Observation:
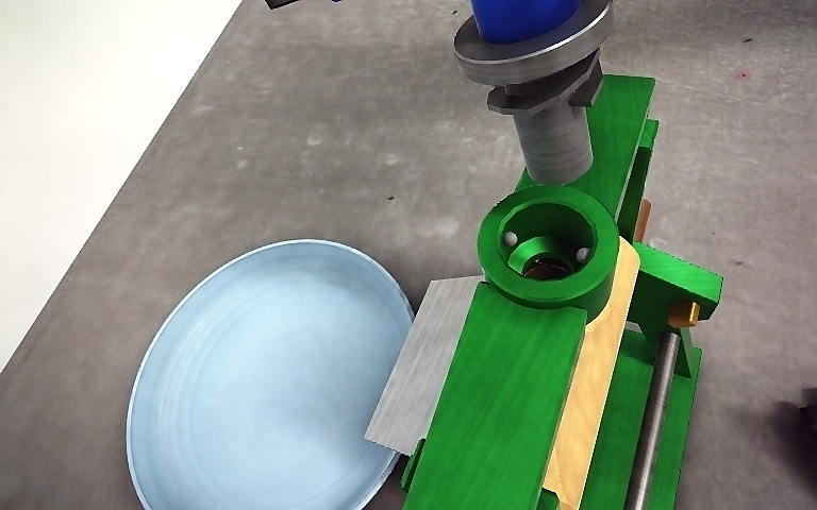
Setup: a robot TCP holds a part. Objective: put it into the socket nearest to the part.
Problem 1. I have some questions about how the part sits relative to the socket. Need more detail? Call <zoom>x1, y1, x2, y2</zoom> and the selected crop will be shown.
<zoom>280, 0, 780, 500</zoom>
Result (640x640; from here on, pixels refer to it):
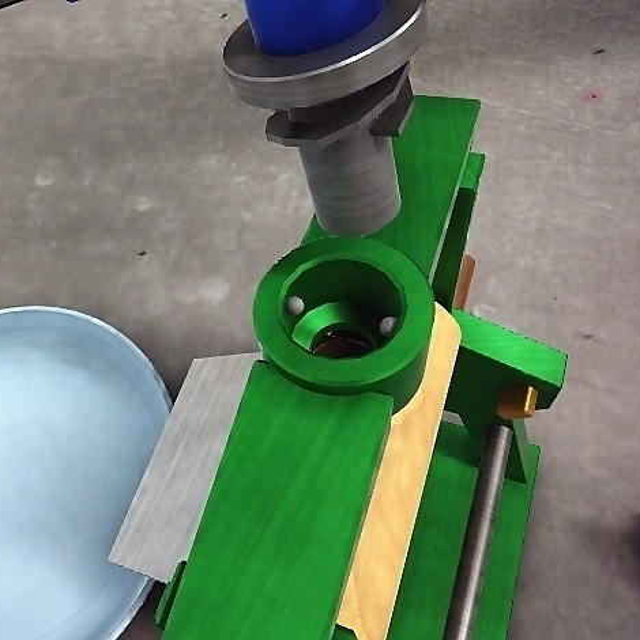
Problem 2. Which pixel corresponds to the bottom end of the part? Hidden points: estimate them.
(359, 217)
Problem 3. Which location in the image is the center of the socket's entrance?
(340, 304)
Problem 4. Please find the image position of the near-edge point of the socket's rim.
(342, 357)
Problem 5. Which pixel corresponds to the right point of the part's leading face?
(402, 209)
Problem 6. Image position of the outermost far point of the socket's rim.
(339, 256)
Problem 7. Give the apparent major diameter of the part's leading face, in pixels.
84
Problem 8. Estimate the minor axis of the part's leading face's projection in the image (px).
50
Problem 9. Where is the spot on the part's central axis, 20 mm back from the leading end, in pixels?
(334, 99)
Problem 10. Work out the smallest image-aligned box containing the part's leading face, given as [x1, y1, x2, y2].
[319, 191, 402, 244]
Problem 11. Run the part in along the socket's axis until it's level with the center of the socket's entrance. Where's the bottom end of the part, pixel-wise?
(360, 279)
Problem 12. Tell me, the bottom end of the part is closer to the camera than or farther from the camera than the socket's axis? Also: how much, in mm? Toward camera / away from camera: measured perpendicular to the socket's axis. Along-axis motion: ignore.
5 mm farther
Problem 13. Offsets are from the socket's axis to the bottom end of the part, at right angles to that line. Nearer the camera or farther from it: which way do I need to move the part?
Nearer the camera.
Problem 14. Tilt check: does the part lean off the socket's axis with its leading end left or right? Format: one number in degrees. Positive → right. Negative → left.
+8
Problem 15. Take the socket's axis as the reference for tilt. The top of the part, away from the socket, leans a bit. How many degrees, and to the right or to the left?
8° to the left
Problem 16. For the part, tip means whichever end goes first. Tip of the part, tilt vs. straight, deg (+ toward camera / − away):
12°
